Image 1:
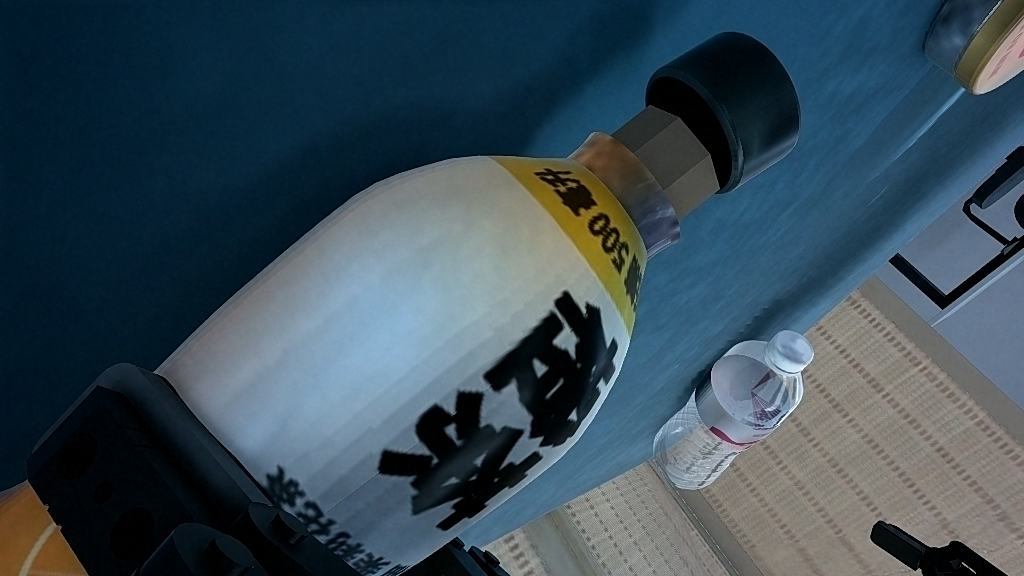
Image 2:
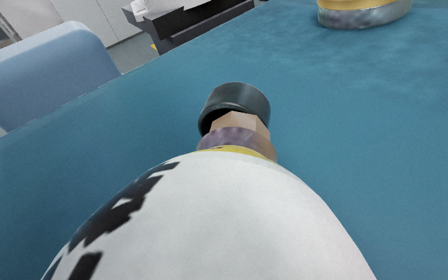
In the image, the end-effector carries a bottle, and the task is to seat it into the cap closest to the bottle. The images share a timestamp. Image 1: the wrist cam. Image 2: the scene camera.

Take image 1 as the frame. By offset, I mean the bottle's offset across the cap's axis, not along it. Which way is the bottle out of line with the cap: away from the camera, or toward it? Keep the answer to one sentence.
It is out of line away from the camera.
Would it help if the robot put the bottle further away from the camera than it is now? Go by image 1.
No
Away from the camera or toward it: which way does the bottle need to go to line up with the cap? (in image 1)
toward
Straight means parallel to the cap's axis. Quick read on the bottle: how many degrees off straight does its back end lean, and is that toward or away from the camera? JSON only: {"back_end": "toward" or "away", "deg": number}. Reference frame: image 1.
{"back_end": "away", "deg": 3.6}
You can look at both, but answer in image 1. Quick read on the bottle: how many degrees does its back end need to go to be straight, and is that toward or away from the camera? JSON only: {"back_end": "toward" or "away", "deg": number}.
{"back_end": "toward", "deg": 3.6}
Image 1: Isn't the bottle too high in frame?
No
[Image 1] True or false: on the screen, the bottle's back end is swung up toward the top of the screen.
False
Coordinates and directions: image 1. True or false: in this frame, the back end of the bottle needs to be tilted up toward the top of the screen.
True
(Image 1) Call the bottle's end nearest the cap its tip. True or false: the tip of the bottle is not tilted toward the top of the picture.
False
